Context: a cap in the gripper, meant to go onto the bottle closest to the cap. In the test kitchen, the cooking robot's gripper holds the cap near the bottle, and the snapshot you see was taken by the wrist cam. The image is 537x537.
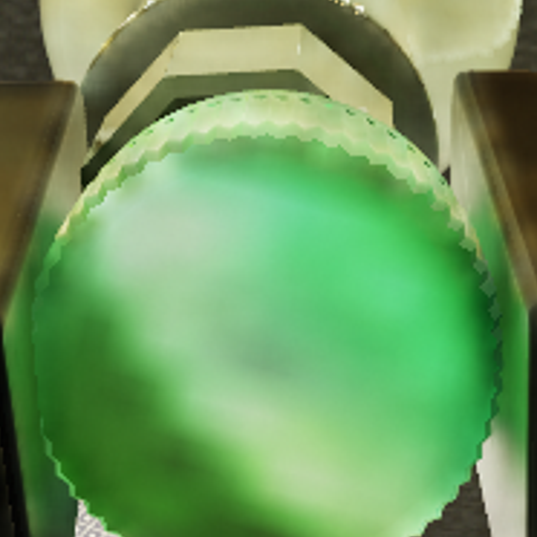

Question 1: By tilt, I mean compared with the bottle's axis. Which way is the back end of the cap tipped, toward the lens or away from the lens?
Toward the lens
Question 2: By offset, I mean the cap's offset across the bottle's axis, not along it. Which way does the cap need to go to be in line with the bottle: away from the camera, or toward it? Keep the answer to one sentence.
It needs to go toward the camera.
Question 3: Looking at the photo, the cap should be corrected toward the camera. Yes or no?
Yes
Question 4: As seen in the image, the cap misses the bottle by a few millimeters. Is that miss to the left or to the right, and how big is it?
To the right, 2 mm
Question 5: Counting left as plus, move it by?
2 mm
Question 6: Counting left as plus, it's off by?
-2 mm
